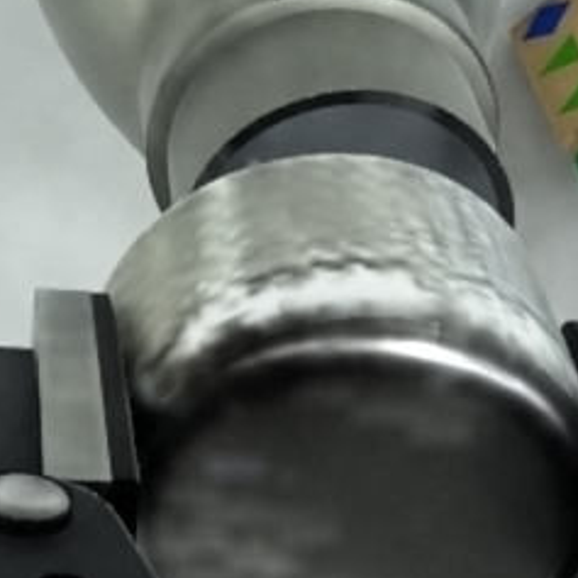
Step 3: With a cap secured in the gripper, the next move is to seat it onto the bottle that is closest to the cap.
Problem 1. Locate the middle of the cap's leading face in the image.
(311, 338)
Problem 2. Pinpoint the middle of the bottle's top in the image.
(345, 239)
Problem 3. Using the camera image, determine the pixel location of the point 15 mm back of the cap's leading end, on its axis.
(335, 444)
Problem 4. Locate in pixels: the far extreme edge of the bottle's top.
(376, 370)
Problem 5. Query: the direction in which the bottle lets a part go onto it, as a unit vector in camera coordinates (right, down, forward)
[0.04, -0.56, 0.83]
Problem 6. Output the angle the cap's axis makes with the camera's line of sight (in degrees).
36
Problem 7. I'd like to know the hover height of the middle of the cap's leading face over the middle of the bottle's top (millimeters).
18.6
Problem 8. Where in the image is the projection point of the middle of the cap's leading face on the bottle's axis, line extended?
(374, 348)
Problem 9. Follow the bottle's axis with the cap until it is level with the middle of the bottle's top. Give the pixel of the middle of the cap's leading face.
(287, 229)
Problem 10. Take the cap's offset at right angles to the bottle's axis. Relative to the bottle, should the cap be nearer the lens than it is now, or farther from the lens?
Farther
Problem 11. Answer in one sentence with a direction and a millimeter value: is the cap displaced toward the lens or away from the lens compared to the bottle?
It is displaced 2.6 mm toward the lens.
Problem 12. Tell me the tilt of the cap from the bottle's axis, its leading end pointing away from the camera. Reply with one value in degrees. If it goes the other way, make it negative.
-1
